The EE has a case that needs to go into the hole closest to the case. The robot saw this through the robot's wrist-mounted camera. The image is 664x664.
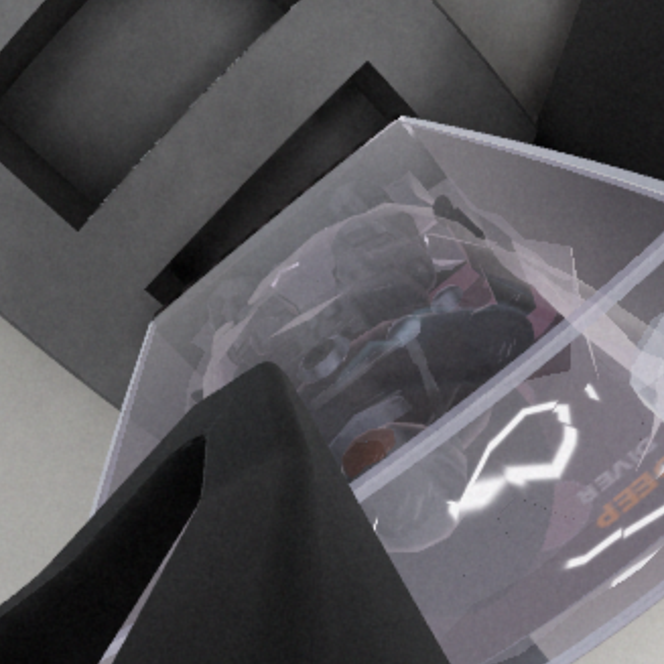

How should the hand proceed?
Swing the case's back end 4° right, pivoting on its leading end. Roll it 6° counterclockwise, as seen from its back end. Shift the case 0.0107 m up in the image. Then guide it straight in.
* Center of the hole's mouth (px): [316, 234]
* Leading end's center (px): [324, 279]
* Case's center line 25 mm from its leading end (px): [339, 312]
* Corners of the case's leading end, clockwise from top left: [151, 315], [396, 113], [490, 245], [260, 425]
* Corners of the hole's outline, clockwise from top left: [367, 60], [477, 185], [269, 393], [144, 289]
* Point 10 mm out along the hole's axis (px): [323, 242]
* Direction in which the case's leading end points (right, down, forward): [-0.11, -0.33, 0.94]
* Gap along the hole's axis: 0.0083 m
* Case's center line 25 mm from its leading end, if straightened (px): [346, 310]
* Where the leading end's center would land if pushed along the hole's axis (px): [318, 271]
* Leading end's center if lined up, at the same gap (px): [322, 241]
